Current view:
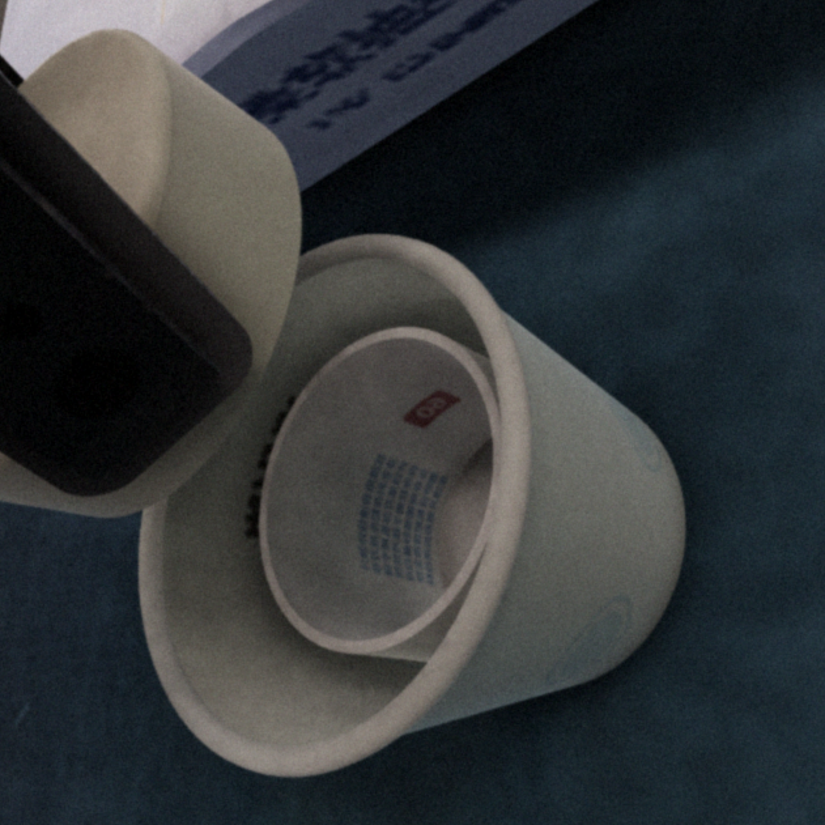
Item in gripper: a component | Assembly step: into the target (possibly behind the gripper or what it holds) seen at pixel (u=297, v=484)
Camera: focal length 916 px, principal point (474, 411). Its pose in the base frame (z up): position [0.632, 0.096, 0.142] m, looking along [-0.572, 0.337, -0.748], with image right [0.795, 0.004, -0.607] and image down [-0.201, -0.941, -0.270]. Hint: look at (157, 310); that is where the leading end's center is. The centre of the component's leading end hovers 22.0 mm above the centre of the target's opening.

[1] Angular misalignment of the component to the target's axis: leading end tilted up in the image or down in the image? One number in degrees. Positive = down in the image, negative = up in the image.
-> 1
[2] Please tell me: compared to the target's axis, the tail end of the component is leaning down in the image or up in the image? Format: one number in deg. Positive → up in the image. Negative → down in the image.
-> 1
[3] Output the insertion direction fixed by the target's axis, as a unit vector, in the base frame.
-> [0.00, 0.00, -1.00]
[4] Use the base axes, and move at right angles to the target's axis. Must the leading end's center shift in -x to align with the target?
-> no
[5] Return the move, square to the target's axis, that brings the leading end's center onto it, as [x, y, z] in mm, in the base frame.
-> [3.3, -18.3, 0.0]
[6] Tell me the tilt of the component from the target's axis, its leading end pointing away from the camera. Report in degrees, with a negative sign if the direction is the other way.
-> 0
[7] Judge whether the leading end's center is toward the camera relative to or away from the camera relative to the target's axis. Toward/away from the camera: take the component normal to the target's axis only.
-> away
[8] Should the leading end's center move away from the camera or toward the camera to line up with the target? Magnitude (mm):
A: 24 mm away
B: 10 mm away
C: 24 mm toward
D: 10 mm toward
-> D
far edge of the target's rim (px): (170, 430)
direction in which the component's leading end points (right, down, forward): [0.61, 0.28, 0.74]
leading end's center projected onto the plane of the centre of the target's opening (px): (290, 364)
